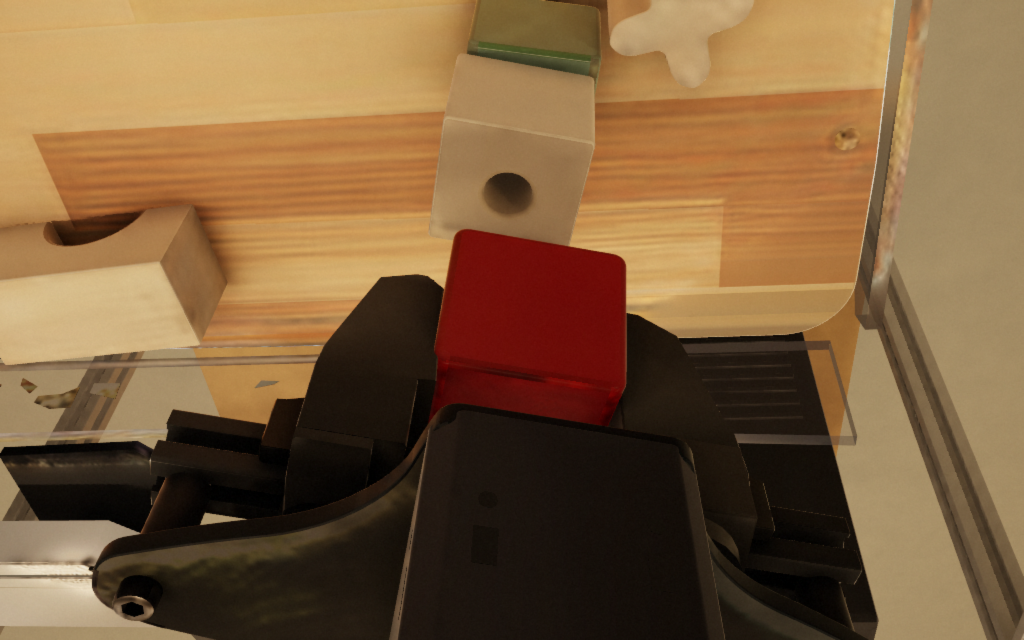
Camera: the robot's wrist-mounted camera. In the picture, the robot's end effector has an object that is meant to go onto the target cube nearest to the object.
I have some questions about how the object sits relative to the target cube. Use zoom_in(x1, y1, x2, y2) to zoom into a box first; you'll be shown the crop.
zoom_in(270, 30, 750, 510)
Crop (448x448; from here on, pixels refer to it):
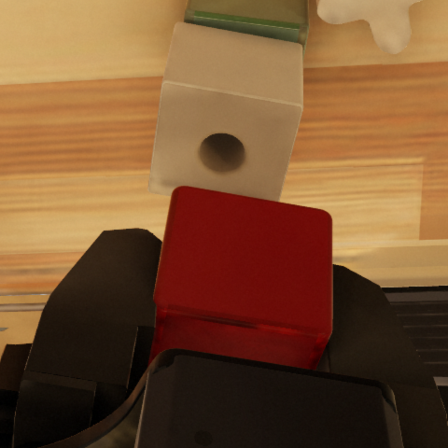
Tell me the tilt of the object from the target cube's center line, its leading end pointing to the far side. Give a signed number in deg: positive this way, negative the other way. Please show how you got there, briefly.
If it were straight, the object would be seen about 39° from end-on
It's seen about 48° from end-on
Its back end leans 48 - 39 = 9° to the far side, so its leading end points to the near side
=> -9
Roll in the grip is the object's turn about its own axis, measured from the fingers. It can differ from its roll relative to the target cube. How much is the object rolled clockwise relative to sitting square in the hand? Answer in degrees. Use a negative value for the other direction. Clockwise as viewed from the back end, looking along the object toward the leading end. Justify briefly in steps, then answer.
Across its leading end, its midline runs from [164, 236] to [312, 262]
Square in the fingers, that would run from [164, 236] to [312, 262]
So it's rolled about 0°
=> 0
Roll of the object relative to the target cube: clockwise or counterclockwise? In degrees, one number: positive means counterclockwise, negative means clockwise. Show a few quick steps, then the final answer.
Across its leading end, its midline runs from [164, 236] to [312, 262]
Matched to the target cube, that would run from [164, 237] to [313, 261]
So it's rolled about 1° clockwise
=> -1
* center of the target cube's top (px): [222, 151]
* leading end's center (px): [239, 249]
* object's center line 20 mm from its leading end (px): [231, 332]
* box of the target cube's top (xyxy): [146, 80, 305, 216]
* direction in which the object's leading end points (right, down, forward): [0.07, -0.75, 0.66]
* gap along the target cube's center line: 33.6 mm
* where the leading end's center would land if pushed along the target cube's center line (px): [245, 153]
